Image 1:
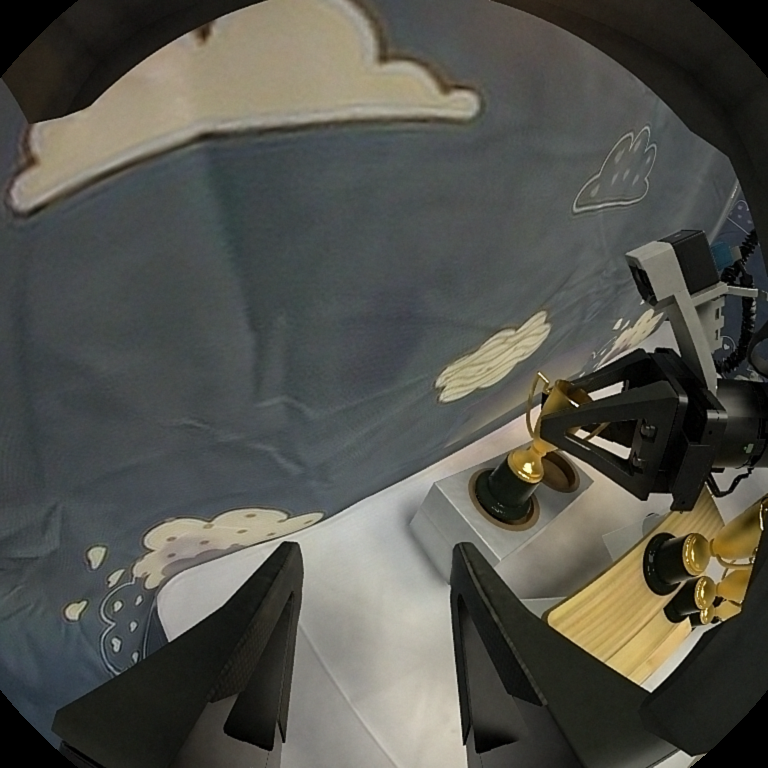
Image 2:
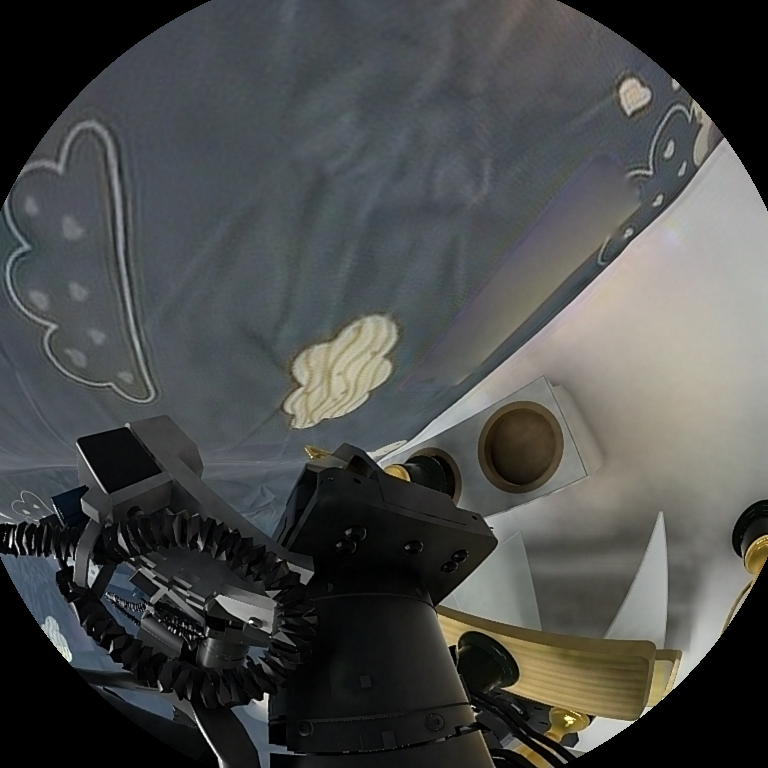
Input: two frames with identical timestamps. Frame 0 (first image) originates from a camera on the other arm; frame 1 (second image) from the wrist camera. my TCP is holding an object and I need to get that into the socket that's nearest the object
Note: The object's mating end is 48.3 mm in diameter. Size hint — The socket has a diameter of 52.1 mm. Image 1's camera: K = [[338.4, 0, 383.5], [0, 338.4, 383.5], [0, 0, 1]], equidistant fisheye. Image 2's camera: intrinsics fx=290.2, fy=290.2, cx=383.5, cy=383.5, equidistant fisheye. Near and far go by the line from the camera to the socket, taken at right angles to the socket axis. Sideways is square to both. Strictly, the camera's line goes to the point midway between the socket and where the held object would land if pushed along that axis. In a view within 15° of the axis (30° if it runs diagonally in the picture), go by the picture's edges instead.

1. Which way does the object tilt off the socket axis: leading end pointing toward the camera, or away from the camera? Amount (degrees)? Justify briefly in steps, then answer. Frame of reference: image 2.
Leading end at (420, 484)
10 mm back along its center line: (412, 484)
If it were straight, that would be at (412, 484)
The difference has a component of 0.3 px toward the camera
At about 1.02 px/mm, that's 0.3 / 1.02 = 0.3 mm
Its tail end leans asin(0.3 / 10) = 2° that way, so its leading end points away from the camera
Answer: Away, 2°

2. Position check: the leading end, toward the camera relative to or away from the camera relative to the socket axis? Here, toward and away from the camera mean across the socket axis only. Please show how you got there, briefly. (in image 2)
Image 2: leading end at (420, 484), socket at (427, 486)
Image 1: leading end at (502, 494), socket at (505, 497)
Let g be the gap along the axis, d the offset away from image 2's camera, and s the offset downward in image 2
s ≈ -0.7 mm
In image 2 it looks 5.4 mm out along the axis: 0.59 g + 0.81 d = 5.4
In image 1 it looks 0.7 mm out along the axis: 0.77 g - 0.52 d - 0.36 s = 0.7
Solving: g = 3.4 mm, d = 4.2 mm
Answer: Away
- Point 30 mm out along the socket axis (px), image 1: (524, 471)
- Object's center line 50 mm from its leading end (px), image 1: (539, 448)
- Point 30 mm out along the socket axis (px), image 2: (402, 484)
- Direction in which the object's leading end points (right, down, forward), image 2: [0.68, 0.27, 0.68]
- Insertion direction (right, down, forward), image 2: [0.70, 0.29, 0.65]
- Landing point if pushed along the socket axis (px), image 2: (422, 485)
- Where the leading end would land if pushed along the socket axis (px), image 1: (500, 497)

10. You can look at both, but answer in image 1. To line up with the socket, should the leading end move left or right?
Right
